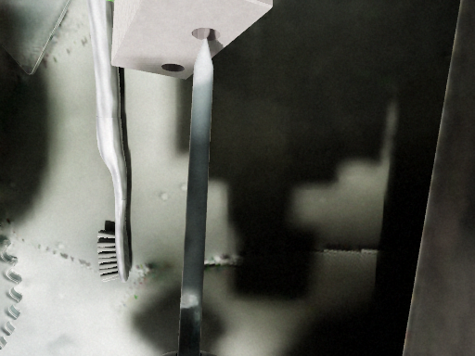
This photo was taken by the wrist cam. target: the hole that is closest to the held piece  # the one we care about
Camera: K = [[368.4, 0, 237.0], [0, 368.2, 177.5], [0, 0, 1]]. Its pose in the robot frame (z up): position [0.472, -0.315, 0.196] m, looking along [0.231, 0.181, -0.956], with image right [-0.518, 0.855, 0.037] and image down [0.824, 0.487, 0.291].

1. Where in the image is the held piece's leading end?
(205, 39)

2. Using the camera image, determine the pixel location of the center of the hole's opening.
(206, 34)

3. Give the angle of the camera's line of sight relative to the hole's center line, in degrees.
65

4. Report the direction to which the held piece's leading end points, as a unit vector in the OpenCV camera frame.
[0.03, -0.98, 0.18]

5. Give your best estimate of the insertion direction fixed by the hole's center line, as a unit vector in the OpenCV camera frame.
[0.03, -1.00, 0.06]

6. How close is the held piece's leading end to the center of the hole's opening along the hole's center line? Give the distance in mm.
3.1 mm

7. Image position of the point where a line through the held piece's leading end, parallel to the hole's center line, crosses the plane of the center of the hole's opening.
(205, 28)

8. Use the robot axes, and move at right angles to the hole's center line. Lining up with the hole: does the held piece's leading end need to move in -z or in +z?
-z

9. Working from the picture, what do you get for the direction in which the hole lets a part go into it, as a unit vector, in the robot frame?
[-0.82, -0.45, -0.35]

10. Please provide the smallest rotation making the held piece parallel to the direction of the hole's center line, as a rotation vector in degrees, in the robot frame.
[-3, 6, 0]

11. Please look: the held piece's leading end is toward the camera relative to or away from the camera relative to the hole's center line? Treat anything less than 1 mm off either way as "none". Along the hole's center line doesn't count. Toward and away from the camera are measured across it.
Toward

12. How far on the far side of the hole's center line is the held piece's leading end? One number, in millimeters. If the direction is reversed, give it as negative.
-3.5

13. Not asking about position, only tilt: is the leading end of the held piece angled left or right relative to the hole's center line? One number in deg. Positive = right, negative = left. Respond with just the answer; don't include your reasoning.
0

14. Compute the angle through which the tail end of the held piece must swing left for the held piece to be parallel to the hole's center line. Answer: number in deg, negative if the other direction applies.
0

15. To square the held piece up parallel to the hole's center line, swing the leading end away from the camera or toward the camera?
Toward

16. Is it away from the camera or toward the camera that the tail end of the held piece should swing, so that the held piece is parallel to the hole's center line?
Away
